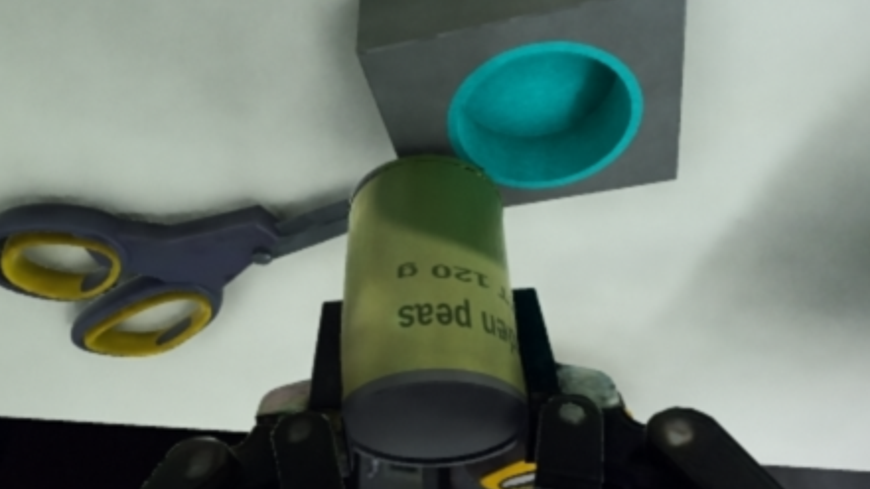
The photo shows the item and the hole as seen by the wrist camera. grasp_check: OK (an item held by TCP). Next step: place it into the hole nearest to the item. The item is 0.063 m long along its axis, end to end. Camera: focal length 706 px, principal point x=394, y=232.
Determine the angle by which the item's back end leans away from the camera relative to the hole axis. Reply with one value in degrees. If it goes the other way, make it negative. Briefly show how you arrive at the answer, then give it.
If it were straight, the item would be seen about 51° from end-on
It's seen about 48° from end-on
Its back end leans 51 - 48 = 3° toward the camera, so its leading end points away from the camera
=> -3

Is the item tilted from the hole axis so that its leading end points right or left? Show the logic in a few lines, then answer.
Leading end at x=425, y=212
50 mm back along its center line: x=435, y=376
If it were straight, that would be at x=429, y=380
The difference has a component of 7.1 px right
At about 4.36 px/mm, that's 7.1 / 4.36 = 1.6 mm
Its back end leans asin(1.6 / 50) = 2° that way, so its leading end points left
=> Left

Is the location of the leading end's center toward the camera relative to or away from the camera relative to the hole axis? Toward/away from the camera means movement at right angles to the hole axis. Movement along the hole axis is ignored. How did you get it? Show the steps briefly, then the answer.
Leading end at x=425, y=212, hole at x=542, y=123
Gap along the axis ≈ 7.5 mm
Pushed straight in, it lands at x=425, y=191
Its miss has a component of 56.7 px away from the camera
Scale that way ≈ 2.6 px/mm
Offset = 56.7 / 2.6 = 21.8 mm
=> Away
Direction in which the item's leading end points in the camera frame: [-0.01, -0.77, 0.64]
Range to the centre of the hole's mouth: 18.2 cm
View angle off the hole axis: 45°
